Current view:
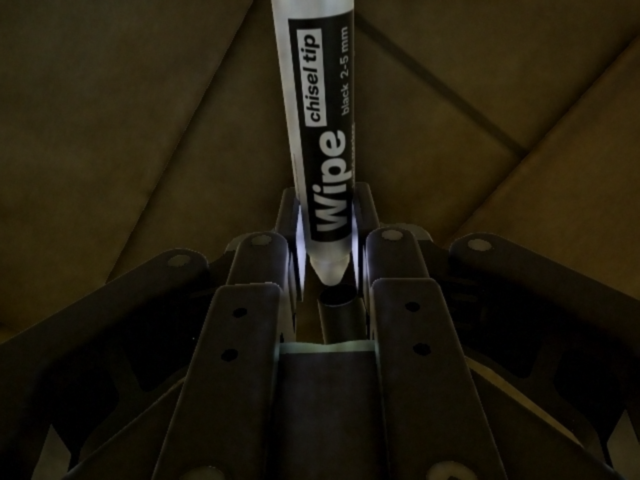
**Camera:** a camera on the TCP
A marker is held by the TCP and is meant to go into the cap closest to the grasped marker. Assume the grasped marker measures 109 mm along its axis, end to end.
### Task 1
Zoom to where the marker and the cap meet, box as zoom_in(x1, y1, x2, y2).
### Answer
zoom_in(220, 160, 390, 330)
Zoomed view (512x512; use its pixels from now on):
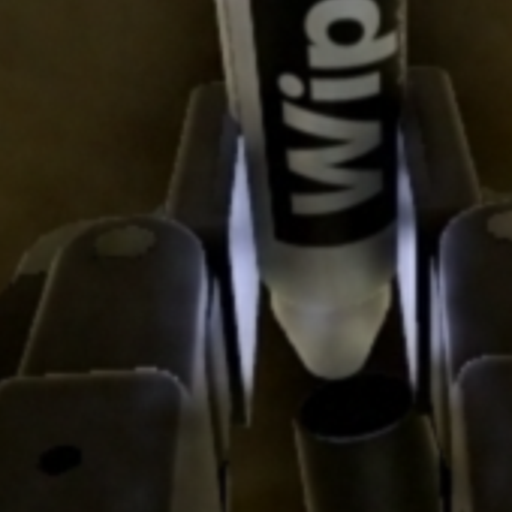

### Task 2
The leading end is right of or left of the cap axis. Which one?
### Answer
Left

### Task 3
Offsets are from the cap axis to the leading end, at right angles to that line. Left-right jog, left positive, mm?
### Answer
-1.3 mm
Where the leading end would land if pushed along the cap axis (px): x=342, y=388

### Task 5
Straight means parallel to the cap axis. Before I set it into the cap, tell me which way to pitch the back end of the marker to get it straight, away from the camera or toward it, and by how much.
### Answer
Away from the camera by 19°

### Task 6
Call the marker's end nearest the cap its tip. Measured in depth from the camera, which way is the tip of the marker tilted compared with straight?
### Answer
Away from the camera
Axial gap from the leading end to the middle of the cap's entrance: 5.0 mm
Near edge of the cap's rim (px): x=363, y=435
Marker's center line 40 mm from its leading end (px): x=317, y=92
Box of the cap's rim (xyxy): [299, 374, 413, 438]
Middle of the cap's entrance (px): x=356, y=404

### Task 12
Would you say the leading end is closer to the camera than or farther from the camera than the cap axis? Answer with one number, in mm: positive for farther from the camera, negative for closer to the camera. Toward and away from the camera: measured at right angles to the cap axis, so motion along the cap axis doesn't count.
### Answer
+4.7

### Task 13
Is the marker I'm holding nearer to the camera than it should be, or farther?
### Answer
It's farther than it should be.
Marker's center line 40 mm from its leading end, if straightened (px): x=265, y=54
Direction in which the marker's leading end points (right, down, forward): [0.06, 0.75, 0.65]

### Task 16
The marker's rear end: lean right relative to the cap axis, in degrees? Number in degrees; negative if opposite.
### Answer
+6

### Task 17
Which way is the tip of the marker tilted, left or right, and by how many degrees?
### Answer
Left, 6 degrees
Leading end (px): x=334, y=355
